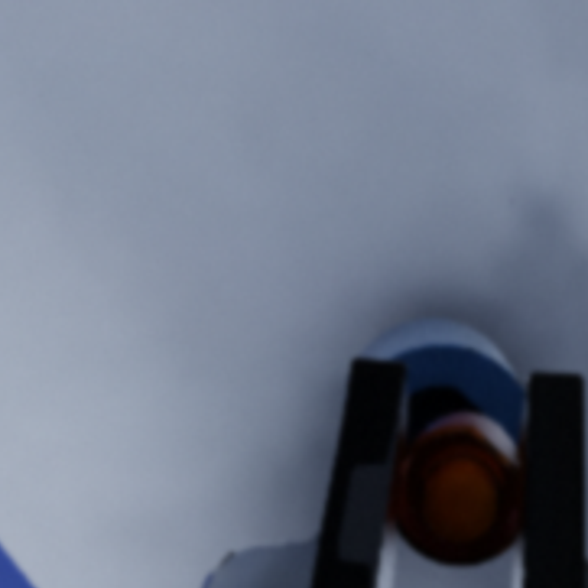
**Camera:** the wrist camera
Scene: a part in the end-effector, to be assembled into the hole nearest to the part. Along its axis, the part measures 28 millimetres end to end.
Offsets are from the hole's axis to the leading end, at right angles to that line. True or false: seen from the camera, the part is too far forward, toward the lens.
True
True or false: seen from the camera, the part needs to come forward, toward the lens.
False
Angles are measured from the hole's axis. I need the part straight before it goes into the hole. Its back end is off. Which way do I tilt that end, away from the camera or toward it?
Away from the camera.
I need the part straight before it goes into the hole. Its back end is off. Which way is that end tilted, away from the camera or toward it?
Toward the camera.
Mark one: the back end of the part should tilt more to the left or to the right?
right
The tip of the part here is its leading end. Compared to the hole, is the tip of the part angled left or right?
Right.
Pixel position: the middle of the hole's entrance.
(440, 440)
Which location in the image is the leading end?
(464, 460)
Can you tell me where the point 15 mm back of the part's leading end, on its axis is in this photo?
(462, 482)
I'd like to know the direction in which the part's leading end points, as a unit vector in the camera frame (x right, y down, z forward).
[-0.04, -0.13, 0.99]
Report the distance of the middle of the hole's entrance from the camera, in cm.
18.7 cm
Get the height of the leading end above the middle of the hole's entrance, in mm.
22
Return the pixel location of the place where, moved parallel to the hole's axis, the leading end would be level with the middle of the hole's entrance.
(452, 424)
